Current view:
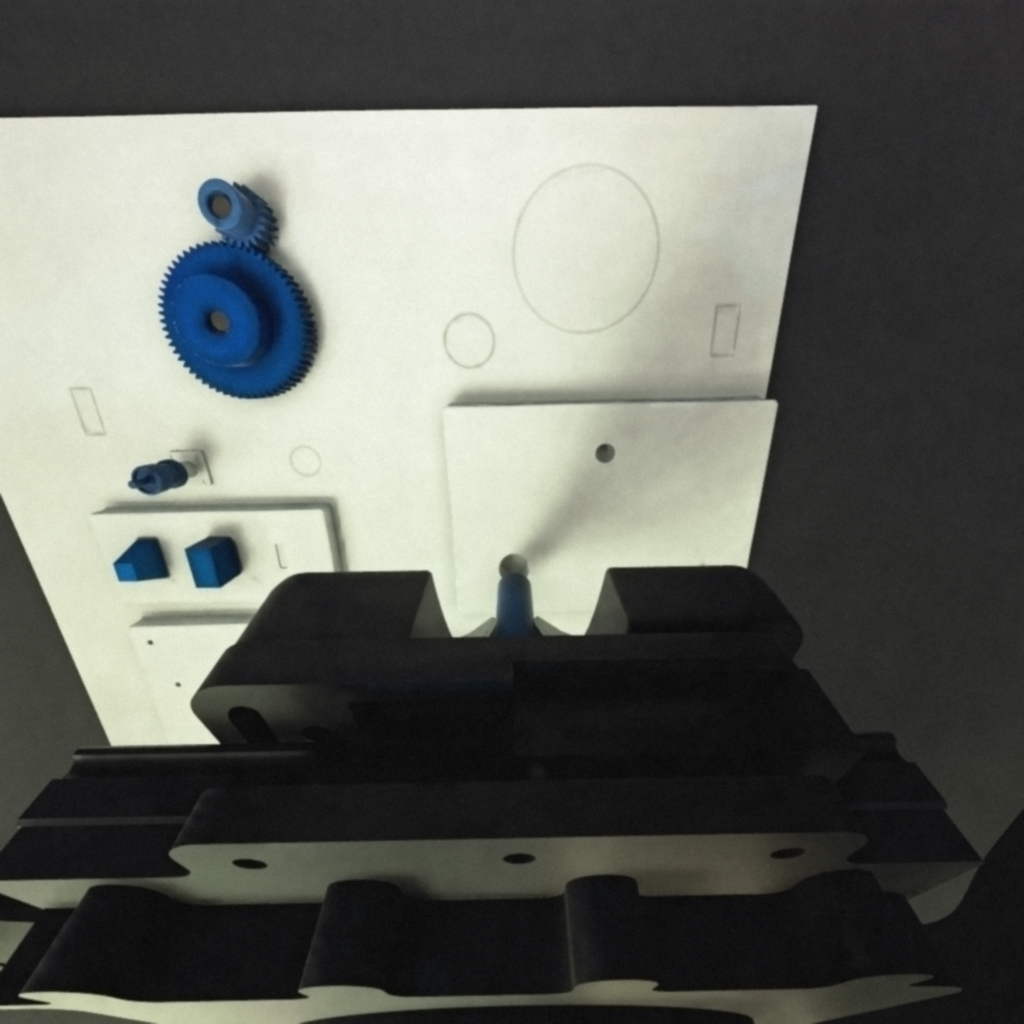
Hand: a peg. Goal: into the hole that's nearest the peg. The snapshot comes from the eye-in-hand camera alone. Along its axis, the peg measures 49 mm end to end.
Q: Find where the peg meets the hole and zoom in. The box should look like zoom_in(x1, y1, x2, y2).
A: zoom_in(450, 520, 570, 640)
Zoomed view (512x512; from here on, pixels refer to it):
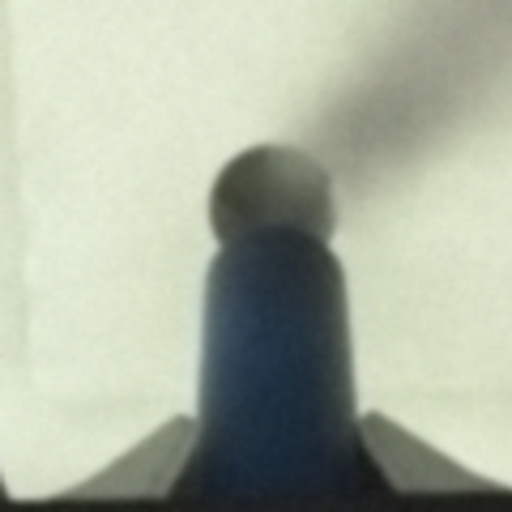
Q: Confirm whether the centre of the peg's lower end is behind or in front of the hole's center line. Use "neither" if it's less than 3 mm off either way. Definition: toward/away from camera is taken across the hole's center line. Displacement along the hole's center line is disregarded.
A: neither
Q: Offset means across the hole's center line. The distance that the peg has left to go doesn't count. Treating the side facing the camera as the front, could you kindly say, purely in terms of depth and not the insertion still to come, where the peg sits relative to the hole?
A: Behind it
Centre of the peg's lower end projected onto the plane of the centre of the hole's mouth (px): (273, 223)
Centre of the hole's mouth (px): (272, 209)
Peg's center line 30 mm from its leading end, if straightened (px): (279, 442)
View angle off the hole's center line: 26 degrees
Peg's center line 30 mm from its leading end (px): (277, 449)
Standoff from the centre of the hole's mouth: 15.2 mm
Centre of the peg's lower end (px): (275, 285)
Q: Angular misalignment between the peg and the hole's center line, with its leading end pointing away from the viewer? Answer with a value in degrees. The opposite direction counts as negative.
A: -2
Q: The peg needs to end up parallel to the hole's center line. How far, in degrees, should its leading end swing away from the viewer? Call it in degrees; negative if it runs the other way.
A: 2
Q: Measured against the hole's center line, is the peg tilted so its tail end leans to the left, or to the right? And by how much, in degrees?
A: 0 degrees
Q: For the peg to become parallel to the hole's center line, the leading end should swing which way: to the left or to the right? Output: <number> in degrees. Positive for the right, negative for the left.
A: 0
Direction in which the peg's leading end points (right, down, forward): [0.00, -0.34, 0.94]
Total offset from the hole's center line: 1.9 mm
